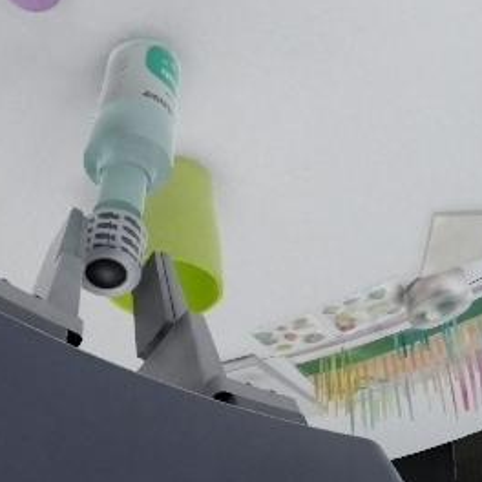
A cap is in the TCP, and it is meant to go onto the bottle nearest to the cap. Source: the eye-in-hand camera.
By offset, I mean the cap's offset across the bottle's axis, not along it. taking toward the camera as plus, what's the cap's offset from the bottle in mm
-3.4 mm

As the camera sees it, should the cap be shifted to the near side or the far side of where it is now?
the near side

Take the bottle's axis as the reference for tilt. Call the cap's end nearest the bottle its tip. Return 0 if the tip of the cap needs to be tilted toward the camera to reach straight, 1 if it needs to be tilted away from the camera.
0
